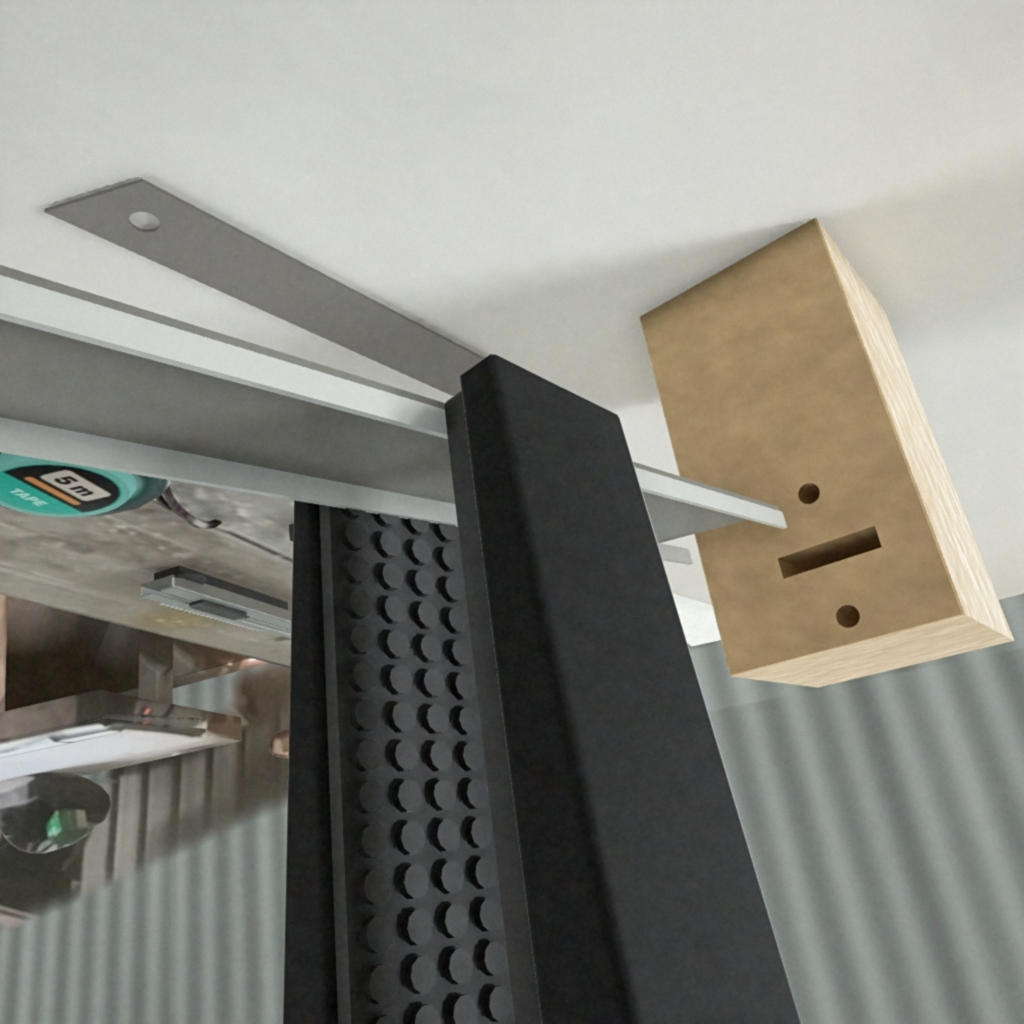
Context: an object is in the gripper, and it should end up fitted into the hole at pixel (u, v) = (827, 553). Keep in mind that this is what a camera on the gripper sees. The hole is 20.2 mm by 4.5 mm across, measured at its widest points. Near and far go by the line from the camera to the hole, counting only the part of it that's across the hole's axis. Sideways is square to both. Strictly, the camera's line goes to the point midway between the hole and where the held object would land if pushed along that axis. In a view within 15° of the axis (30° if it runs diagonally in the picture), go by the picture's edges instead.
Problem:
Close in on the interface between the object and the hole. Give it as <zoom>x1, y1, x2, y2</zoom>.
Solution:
<zoom>540, 410, 910, 780</zoom>
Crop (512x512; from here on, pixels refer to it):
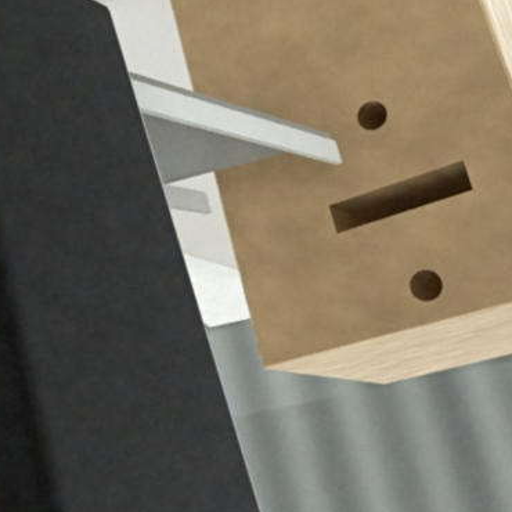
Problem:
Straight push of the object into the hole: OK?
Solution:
No. Tilt the object's rear end 5° up in the image, pivoting on its leading end. Move the object 5 mm up in the image and 4 mm toward the camera. Then push it straight in.
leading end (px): [267, 176]
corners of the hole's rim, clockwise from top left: [328, 205], [463, 160], [473, 189], [337, 233]
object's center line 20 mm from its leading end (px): [183, 156]
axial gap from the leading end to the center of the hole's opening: 32 mm
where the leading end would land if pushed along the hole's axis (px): [358, 215]
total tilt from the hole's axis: 5°
